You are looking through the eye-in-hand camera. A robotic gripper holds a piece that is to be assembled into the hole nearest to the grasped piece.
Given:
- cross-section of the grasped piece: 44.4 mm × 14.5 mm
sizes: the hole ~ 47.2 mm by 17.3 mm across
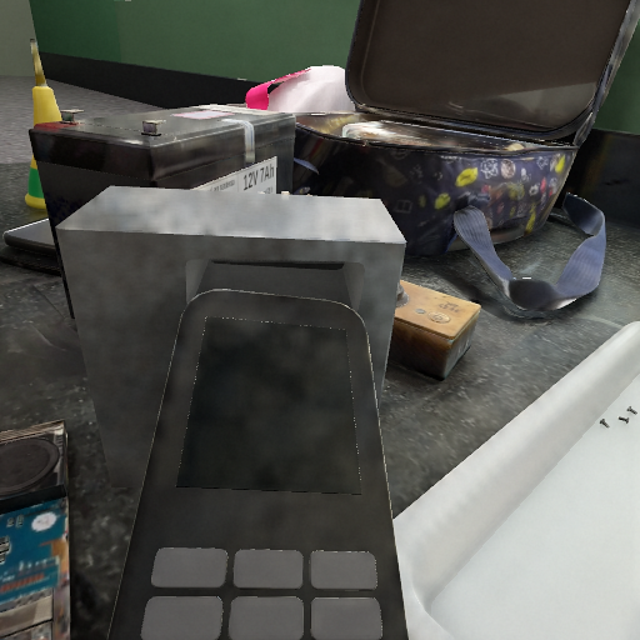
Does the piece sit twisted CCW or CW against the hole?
It sits twisted 6.8° CW.
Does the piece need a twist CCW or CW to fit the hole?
It needs a 6.8° twist CCW.
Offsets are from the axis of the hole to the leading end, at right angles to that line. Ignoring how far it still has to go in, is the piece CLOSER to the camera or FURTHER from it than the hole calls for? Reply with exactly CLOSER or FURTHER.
FURTHER
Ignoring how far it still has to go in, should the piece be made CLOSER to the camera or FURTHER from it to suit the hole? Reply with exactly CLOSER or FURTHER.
CLOSER
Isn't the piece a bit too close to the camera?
No
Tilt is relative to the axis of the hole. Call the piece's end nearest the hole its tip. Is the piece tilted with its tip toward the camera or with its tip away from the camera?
It's tilted 16.9° with its tip toward the camera.
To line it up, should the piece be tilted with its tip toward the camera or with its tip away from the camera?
Tilt it 16.9° with its tip away from the camera.
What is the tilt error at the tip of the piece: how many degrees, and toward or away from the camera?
16.9° toward the camera
